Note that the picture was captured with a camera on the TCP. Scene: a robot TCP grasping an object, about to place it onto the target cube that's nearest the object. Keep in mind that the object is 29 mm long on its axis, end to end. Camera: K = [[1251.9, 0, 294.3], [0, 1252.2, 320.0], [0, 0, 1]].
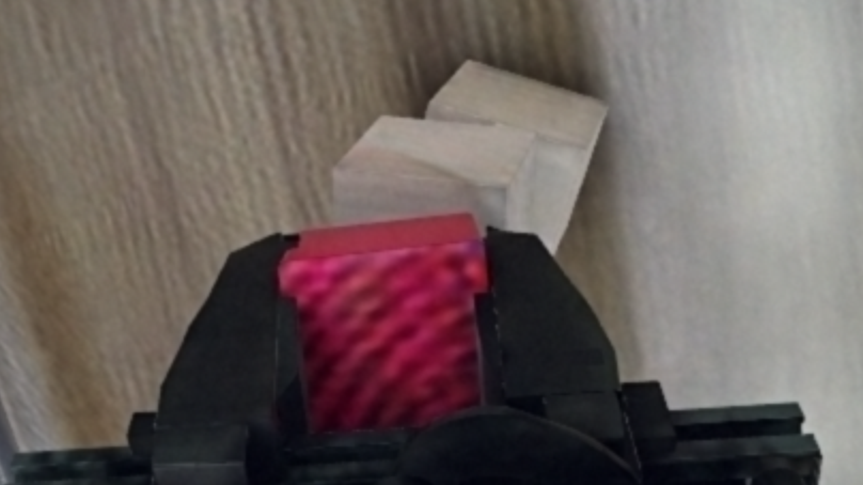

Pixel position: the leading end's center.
[393, 308]
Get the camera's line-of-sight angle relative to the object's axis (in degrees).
13°
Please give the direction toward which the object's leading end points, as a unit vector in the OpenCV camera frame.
[0.09, -0.23, 0.97]
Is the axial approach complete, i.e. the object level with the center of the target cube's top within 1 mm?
No
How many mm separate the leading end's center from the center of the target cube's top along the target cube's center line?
13.0 mm
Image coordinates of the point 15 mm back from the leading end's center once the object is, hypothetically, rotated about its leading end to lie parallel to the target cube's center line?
[366, 350]
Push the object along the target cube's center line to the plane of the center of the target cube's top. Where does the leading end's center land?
[414, 276]
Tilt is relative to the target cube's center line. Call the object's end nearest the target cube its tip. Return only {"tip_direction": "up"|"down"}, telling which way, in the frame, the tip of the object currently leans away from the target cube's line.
{"tip_direction": "down"}
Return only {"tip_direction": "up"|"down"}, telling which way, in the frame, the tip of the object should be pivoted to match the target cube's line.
{"tip_direction": "up"}
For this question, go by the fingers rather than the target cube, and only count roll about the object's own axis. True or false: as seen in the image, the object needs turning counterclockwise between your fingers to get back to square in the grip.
False
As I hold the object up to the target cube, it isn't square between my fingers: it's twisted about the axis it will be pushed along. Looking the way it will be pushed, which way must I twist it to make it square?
Clockwise
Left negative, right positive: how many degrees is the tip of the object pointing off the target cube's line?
-14°
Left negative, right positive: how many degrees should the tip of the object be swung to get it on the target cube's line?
14°
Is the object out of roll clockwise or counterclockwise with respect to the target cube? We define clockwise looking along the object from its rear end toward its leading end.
Counterclockwise
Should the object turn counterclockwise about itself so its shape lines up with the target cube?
No
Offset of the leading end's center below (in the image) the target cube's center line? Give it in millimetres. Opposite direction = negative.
3.2
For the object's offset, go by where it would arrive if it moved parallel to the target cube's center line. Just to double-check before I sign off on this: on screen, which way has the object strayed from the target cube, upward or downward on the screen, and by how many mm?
Downward, 3.2 mm
